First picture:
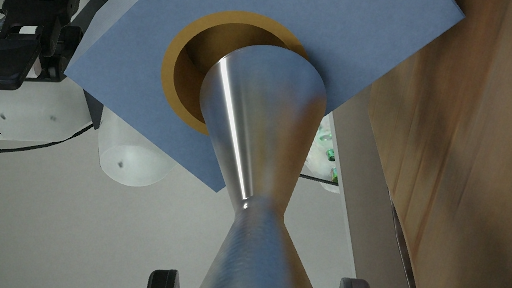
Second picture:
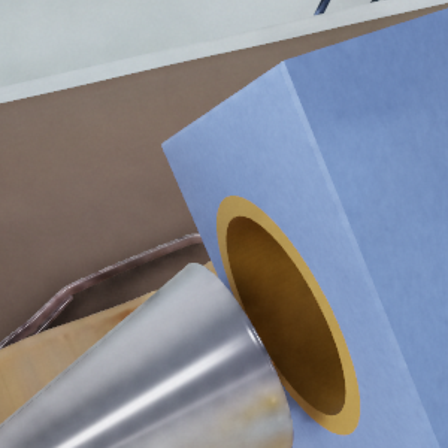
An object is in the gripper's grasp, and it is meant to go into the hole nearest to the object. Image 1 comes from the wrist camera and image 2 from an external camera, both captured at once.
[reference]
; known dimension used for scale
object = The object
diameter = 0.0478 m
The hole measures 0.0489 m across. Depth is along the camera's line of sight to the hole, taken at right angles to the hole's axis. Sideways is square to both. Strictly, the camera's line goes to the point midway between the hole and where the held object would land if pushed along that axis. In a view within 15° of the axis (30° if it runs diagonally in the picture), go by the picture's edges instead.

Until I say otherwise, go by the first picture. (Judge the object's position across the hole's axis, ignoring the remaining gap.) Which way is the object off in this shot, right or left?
It's off to the right.
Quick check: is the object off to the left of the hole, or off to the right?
It's off to the right.
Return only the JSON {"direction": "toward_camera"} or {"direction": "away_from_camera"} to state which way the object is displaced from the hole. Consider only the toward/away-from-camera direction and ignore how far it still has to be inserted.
{"direction": "away_from_camera"}
